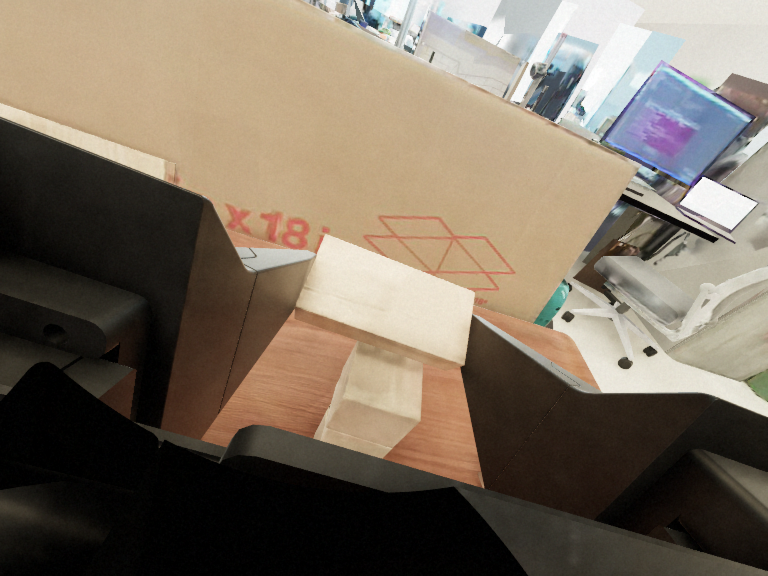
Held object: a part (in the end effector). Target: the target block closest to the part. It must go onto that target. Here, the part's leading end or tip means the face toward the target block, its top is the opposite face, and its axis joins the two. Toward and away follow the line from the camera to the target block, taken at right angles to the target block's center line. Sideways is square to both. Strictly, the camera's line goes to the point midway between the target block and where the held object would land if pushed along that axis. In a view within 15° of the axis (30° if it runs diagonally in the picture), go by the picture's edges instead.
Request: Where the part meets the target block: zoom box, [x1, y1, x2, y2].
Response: [200, 180, 500, 480]
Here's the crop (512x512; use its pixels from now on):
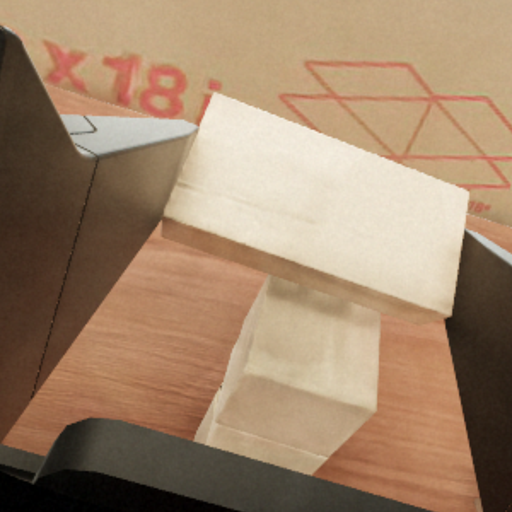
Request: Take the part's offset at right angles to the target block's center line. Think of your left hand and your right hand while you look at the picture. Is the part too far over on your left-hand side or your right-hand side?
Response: It's too far over on the left-hand side.
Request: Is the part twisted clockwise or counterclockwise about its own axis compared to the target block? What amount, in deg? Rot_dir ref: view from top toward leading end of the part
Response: 0°
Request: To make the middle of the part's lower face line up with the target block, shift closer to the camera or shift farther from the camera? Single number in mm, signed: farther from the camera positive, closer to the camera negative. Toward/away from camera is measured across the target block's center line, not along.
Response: -11
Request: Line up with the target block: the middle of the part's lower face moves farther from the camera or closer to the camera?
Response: Closer
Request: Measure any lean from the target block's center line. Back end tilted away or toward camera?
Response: toward
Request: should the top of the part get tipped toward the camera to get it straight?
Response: no
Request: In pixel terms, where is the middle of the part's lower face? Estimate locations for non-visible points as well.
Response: (312, 223)
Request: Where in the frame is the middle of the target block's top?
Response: (320, 331)
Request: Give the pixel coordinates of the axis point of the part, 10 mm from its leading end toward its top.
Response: (325, 209)
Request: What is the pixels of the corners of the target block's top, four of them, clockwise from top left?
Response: (270, 261), (382, 300), (379, 413), (244, 371)
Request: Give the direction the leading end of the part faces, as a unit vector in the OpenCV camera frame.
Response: [-0.28, 0.36, 0.89]
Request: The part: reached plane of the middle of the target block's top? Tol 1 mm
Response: No
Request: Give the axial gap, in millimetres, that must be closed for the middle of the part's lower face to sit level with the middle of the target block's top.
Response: 17 mm
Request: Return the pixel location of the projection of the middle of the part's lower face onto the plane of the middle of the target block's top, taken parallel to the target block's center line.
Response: (288, 267)
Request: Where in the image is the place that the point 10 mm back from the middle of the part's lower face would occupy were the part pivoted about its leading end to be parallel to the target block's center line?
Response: (328, 193)
